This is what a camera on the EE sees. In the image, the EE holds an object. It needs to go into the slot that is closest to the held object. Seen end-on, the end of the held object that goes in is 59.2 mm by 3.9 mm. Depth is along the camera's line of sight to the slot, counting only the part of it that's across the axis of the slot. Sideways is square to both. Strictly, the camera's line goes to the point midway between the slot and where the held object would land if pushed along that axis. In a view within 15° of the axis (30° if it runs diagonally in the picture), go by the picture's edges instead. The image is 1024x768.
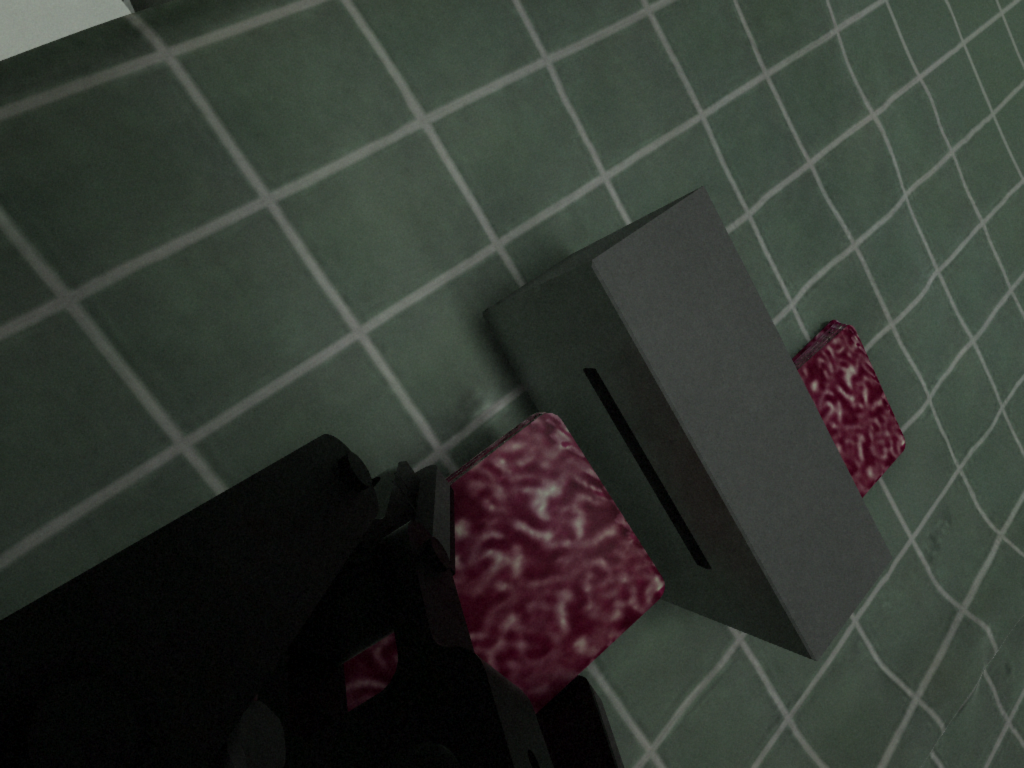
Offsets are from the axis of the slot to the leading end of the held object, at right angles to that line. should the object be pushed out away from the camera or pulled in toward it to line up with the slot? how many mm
pulled in toward the camera, 5 mm

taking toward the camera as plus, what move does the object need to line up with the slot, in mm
+5 mm

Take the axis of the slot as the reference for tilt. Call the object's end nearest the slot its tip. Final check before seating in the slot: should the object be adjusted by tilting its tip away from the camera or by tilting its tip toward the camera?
It should be adjusted by tilting its tip 9° away from the camera.

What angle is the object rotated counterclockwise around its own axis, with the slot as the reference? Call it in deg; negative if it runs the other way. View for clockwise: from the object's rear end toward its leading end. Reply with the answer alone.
-3

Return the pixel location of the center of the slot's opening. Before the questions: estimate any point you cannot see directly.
[649, 472]

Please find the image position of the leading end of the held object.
[612, 500]

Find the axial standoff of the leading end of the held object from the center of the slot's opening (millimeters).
10 mm

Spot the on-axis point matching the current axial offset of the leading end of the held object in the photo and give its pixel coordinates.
[621, 497]

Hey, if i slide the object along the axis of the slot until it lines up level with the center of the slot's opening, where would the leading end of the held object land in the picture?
[639, 475]

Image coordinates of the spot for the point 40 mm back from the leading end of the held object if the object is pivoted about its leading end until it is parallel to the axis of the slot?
[488, 614]
